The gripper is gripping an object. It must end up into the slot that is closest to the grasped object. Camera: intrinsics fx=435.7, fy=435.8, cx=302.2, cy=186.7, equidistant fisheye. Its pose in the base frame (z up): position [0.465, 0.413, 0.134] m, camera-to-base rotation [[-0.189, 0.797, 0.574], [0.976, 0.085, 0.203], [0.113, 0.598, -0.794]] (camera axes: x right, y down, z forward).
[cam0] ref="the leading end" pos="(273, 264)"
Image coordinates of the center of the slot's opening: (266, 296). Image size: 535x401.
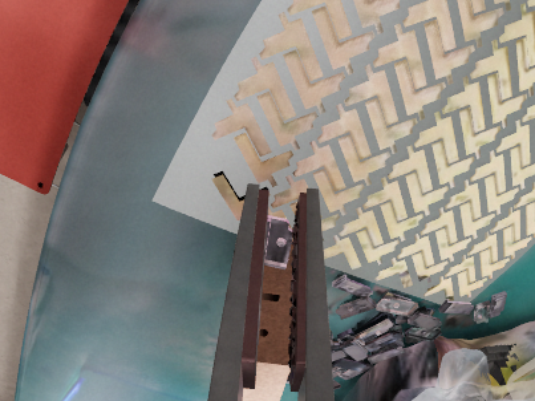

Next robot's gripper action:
Tilt the object's tail end 4° further from the camera, pivoting on its leading end. Turn it 7° anticlockwise, as seen from its tail end. Move the object 2.1 mm nearer to the camera. Then slide it straight in.

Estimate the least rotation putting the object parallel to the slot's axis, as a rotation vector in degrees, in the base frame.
[0, -4, -2]

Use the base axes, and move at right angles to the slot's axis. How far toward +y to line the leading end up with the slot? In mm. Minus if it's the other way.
-0.6

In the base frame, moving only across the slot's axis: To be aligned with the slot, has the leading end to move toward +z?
yes

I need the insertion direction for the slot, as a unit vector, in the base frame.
[1.00, 0.00, 0.00]

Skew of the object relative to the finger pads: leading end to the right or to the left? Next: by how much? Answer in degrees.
4° left
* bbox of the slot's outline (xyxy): [252, 291, 279, 302]
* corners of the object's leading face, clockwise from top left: (261, 258), (287, 264), (285, 270), (260, 264)
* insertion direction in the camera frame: [-0.19, 0.80, 0.57]
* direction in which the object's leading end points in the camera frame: [-0.16, 0.76, 0.63]
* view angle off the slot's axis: 40°
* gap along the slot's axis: 15.2 mm
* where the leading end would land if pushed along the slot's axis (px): (267, 292)
